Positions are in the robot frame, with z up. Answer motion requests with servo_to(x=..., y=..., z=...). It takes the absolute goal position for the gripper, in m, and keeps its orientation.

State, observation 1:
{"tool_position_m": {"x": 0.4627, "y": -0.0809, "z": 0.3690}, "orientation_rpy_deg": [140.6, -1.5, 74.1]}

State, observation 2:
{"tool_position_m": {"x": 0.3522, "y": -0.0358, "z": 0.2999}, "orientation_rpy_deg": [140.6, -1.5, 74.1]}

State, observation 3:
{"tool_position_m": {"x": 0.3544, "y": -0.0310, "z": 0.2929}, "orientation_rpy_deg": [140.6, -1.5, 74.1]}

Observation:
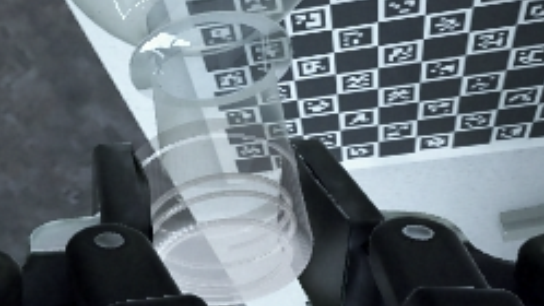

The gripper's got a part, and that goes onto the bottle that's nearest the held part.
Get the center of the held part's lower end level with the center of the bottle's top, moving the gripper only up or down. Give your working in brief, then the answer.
Now at {"x": 0.3544, "y": -0.0310, "z": 0.2929}
Move by {"x": 0.0000, "y": 0.0000, "z": -0.0199}
x: 0.3544 + 0.0000 = 0.3544
y: -0.0310 + 0.0000 = -0.0310
z: 0.2929 - 0.0199 = 0.2730
=> servo_to(x=0.3544, y=-0.0310, z=0.2730)
